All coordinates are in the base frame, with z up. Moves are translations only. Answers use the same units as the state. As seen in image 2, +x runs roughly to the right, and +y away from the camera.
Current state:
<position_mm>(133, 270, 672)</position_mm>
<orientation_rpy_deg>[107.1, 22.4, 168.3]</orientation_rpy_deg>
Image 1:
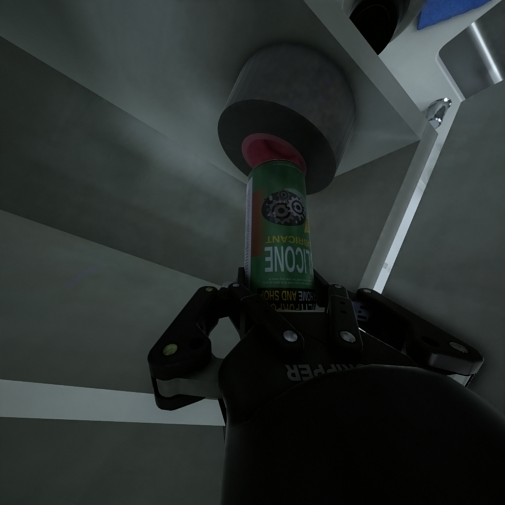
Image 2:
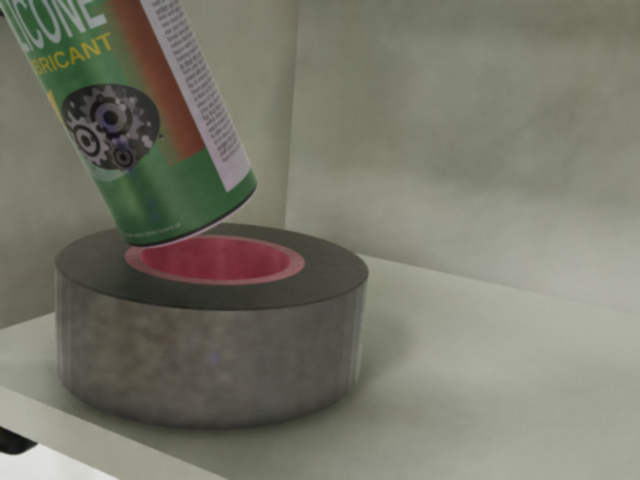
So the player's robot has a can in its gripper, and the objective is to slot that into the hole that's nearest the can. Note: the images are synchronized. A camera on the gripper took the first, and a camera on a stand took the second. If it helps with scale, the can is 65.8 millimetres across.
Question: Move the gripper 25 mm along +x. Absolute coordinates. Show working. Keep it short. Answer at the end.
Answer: Now at (133, 270, 672)
Move by (25, 0, 0)
x: 133 + 25 = 158
y: 270 + 0 = 270
z: 672 + 0 = 672
Answer: (158, 270, 672)
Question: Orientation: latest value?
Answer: [107.1, 22.4, 168.3]
